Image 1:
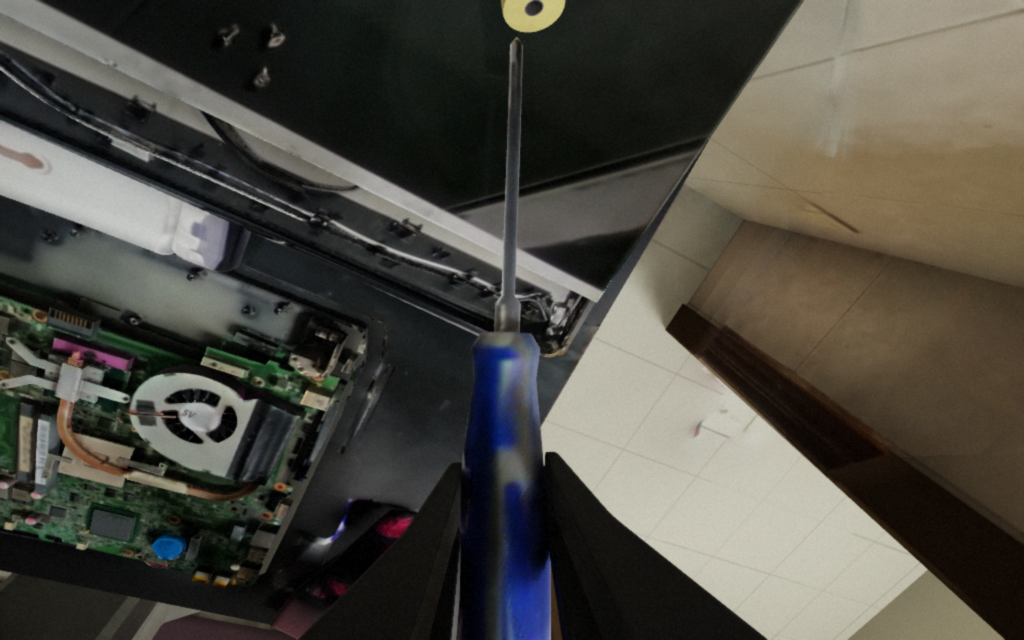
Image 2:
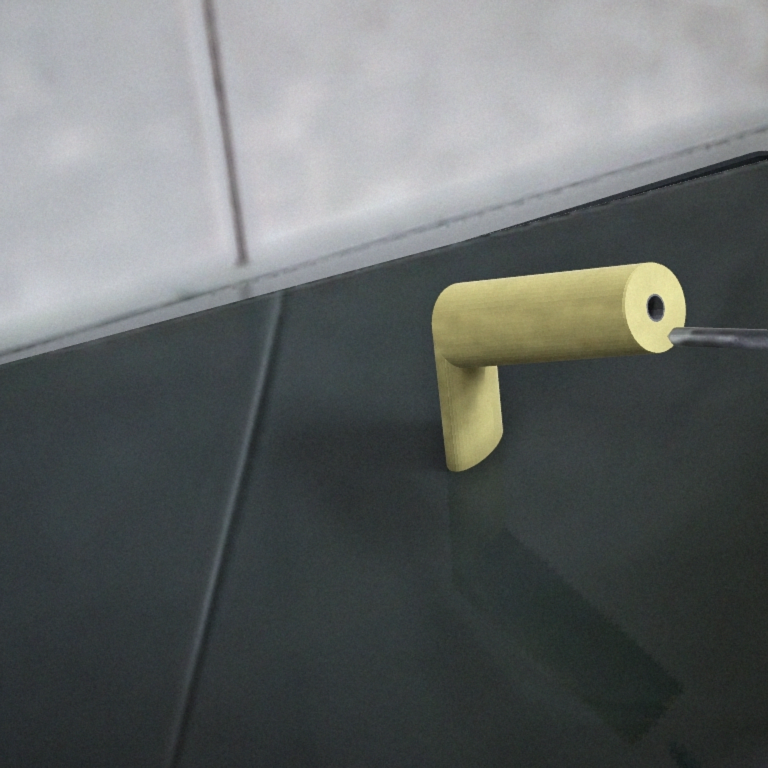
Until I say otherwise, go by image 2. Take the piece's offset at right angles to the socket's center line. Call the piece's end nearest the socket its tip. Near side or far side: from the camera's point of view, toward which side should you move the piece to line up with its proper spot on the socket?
Far side
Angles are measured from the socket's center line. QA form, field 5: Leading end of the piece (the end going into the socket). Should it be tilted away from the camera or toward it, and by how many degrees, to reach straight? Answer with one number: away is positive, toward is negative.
-8.5°
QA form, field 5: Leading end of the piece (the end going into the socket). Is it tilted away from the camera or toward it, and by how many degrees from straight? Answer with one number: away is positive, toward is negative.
8.5°
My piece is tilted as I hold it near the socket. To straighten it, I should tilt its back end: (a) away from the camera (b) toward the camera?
a
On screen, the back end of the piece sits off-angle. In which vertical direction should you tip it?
Up
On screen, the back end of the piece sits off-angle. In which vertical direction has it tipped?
Down
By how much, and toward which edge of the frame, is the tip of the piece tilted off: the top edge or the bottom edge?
3.6° toward the top edge
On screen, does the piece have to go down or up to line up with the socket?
Up
